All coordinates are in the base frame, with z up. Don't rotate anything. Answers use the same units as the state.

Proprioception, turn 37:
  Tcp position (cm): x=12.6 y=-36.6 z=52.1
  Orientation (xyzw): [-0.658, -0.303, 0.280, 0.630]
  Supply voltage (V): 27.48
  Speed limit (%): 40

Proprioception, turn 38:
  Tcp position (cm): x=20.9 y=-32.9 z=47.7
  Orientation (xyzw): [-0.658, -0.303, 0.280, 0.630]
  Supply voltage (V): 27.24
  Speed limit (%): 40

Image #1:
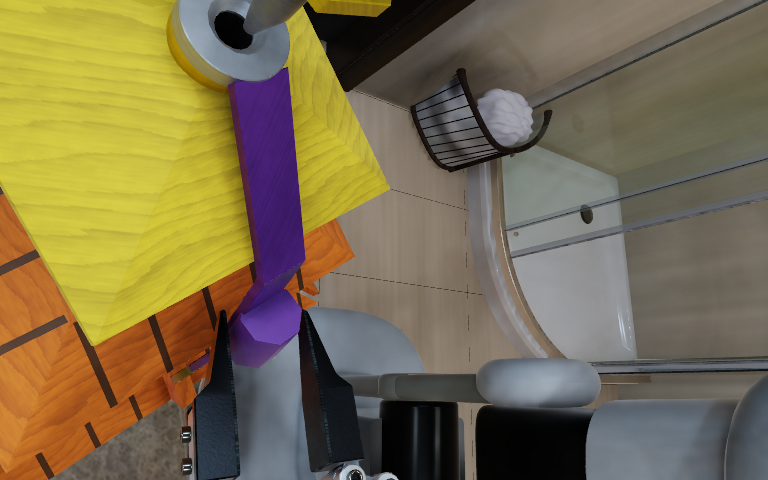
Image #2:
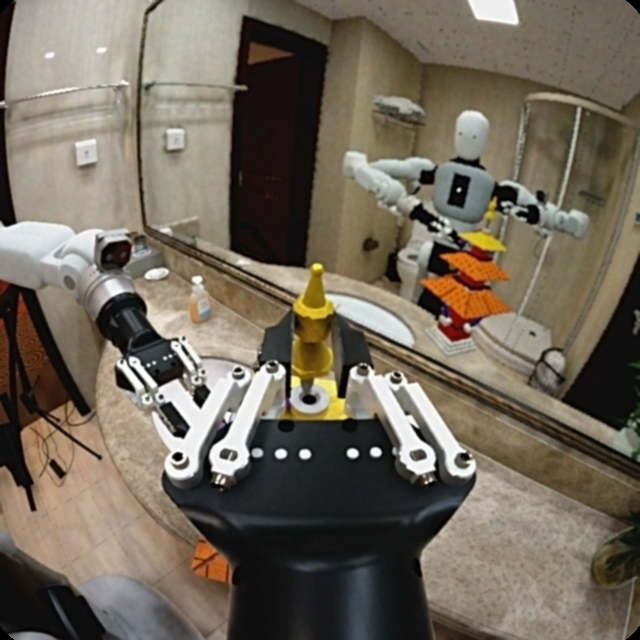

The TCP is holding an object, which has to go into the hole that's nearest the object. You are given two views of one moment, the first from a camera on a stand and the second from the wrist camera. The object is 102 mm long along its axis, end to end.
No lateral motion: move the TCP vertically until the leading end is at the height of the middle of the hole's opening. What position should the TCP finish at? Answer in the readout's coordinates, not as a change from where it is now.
x=20.9 y=-32.9 z=47.3

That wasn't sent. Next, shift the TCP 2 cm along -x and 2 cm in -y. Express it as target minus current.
x=-2.0 y=-2.0 z=0.0

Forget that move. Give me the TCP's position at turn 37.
x=12.6 y=-36.6 z=52.1
